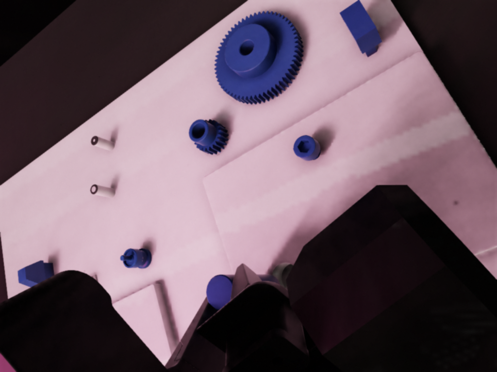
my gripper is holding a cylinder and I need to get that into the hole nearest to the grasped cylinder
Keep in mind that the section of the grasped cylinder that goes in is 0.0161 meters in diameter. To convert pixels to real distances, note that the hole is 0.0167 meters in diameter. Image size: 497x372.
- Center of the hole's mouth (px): [285, 278]
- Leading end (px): [268, 288]
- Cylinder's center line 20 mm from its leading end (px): [250, 290]
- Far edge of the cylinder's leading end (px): [255, 289]
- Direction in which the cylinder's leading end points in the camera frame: [0.49, 0.18, 0.85]
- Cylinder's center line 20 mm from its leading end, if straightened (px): [251, 290]
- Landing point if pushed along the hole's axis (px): [270, 288]

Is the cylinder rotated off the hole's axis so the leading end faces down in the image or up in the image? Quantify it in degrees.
0.4° down

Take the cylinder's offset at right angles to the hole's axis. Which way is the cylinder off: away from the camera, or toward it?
away

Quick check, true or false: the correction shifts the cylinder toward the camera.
True
